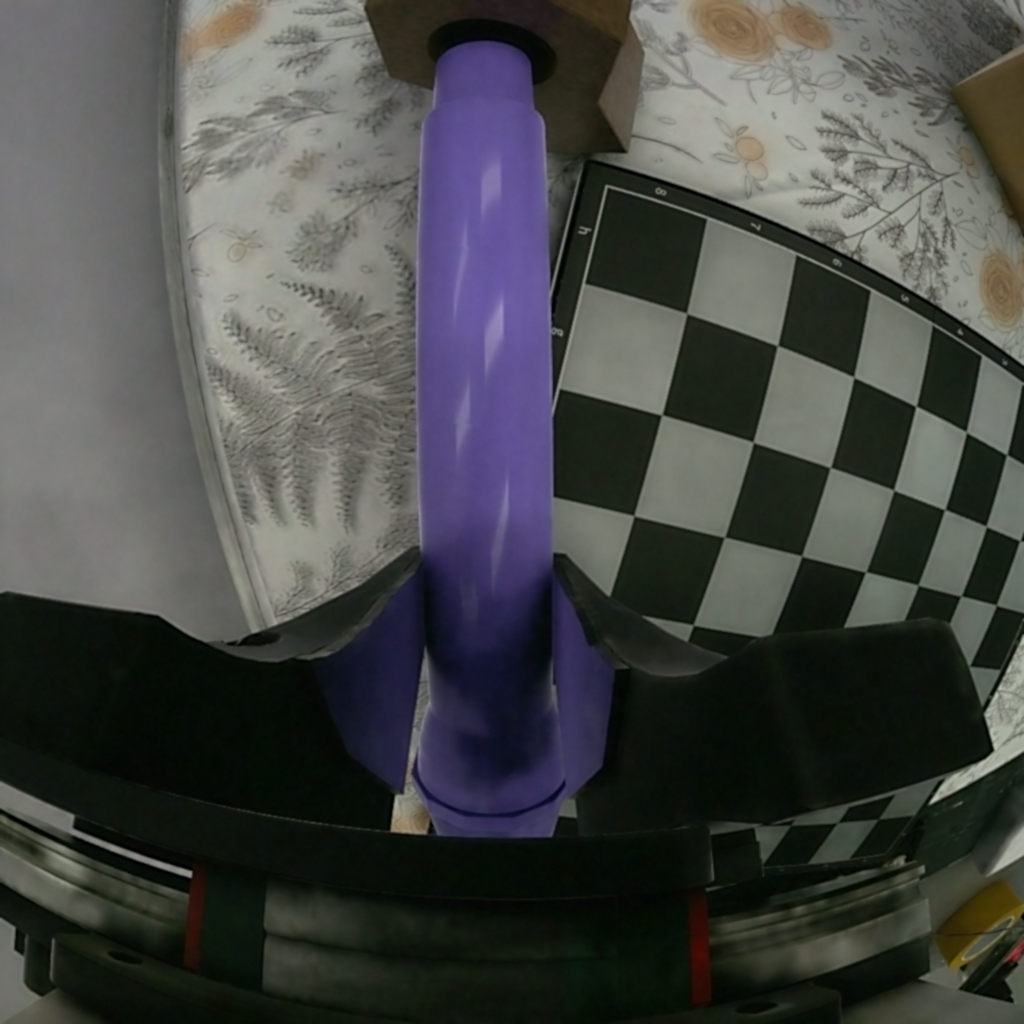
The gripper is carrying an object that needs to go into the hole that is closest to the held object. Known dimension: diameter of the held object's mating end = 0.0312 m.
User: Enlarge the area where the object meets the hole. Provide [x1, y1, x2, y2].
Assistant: [290, 0, 820, 530]
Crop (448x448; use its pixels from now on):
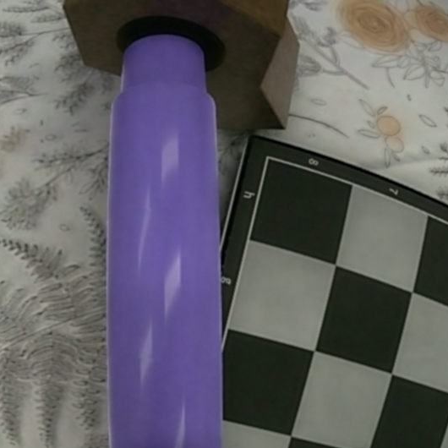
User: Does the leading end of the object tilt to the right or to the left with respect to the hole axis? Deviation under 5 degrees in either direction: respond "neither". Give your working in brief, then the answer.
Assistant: Leading end at (163, 54)
50 mm back along its center line: (163, 193)
If it were straight, that would be at (130, 192)
The difference has a component of 31.8 px to the right
At about 3.45 px/mm, that's 31.8 / 3.45 = 9.2 mm
Its back end leans asin(9.2 / 50) = 11° that way, so its leading end points to the left
Answer: Left
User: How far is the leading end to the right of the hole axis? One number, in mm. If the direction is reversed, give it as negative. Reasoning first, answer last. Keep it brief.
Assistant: Leading end at (163, 54), hole at (170, 47)
Gap along the axis ≈ 3.1 mm
Pushed straight in, it lands at (165, 47)
Its miss has a component of 4.8 px to the left
Scale that way ≈ 3.18 px/mm
Offset = 4.8 / 3.18 = 1.5 mm
Answer: -1.5
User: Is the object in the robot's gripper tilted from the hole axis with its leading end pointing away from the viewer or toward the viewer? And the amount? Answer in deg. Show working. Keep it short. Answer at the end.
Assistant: If it were straight, the object would be seen about 58° from end-on
It's seen about 55° from end-on
Its back end leans 58 - 55 = 3° toward the viewer, so its leading end points away from the viewer
Answer: Away, 3 degrees
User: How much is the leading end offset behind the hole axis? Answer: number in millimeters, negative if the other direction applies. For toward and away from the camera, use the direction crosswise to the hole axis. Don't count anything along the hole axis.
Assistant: 0.5
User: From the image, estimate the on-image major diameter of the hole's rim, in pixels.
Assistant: 112 px
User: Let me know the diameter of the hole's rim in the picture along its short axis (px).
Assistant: 56 px
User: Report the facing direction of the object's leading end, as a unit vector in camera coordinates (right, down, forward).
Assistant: [-0.01, -0.97, -0.23]
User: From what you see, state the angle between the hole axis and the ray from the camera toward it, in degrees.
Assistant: 57 degrees
